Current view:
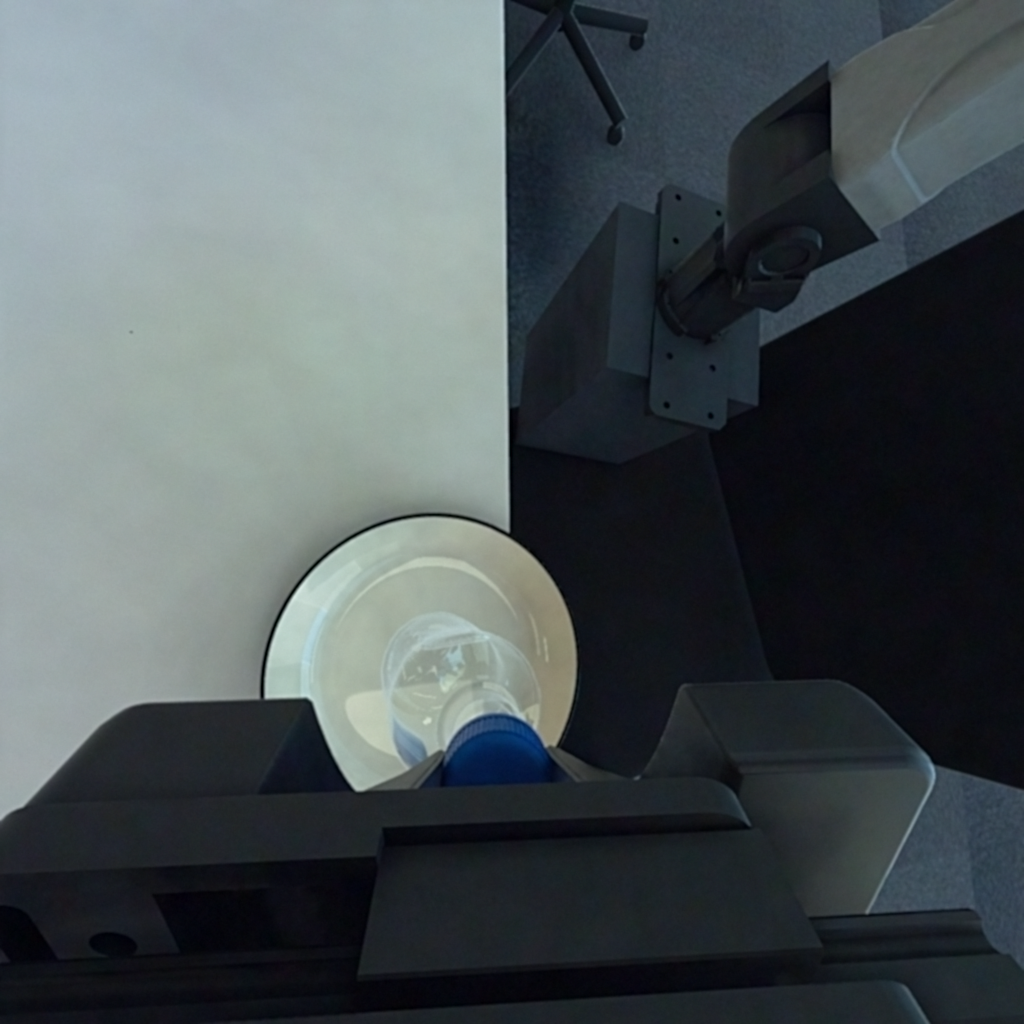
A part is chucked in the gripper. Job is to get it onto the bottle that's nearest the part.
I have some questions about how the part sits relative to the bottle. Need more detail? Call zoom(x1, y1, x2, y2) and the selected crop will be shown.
zoom(380, 680, 560, 860)
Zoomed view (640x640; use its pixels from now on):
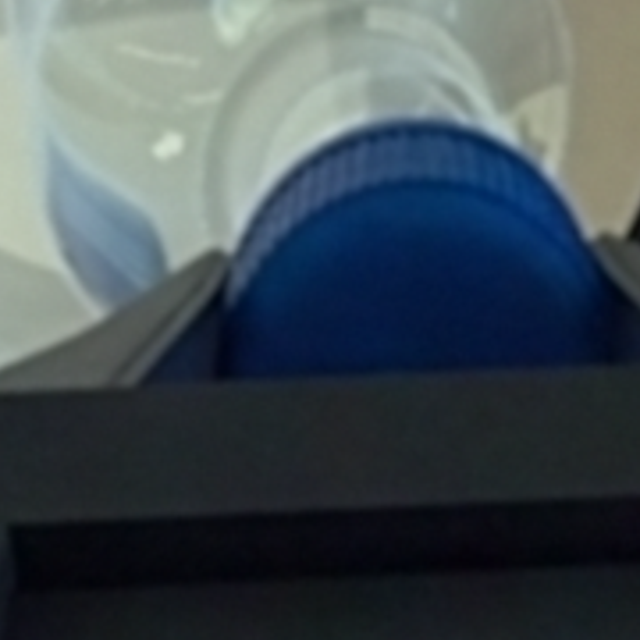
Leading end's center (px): (411, 309)
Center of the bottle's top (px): (399, 223)
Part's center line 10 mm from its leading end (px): (414, 363)
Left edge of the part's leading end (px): (222, 313)
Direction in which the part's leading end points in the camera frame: [-0.05, 0.12, 0.99]
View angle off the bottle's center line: 24°
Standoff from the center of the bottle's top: 14.2 mm
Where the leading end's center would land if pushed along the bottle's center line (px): (371, 249)

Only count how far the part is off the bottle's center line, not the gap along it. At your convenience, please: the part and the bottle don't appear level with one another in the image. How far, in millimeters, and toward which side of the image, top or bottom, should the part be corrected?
Toward the top, 2.0 mm

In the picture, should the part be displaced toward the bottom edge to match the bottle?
No

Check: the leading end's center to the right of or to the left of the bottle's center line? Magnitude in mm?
Left, 2.7 mm

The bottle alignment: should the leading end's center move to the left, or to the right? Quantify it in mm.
Right, 2.7 mm
